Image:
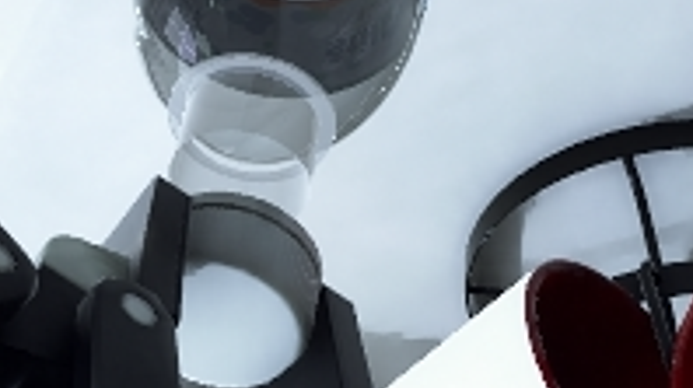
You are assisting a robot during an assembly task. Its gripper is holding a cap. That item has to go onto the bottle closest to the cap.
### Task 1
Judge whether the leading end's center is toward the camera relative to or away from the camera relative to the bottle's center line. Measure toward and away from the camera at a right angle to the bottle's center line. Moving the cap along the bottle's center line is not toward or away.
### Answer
away

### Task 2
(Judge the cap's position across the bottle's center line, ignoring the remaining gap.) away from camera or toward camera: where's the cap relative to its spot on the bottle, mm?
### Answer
away from camera, 4.1 mm

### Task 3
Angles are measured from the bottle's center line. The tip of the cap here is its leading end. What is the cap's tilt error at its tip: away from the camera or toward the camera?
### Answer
The tip is off by 7° away from the camera.

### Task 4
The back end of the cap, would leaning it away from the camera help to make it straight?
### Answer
Yes

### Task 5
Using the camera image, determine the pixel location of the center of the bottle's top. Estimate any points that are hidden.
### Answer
[250, 125]

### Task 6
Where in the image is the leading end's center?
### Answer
[232, 261]

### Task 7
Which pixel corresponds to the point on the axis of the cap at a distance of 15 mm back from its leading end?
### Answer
[213, 327]

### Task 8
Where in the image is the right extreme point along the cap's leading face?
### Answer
[321, 283]

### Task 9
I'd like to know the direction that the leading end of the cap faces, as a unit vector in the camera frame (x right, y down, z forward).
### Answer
[0.19, -0.52, 0.83]

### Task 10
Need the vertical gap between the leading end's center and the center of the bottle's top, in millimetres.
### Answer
29.1 mm

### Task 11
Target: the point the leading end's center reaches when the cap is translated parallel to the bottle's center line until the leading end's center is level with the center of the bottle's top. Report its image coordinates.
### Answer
[255, 141]

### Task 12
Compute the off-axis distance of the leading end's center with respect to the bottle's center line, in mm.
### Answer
4.4 mm
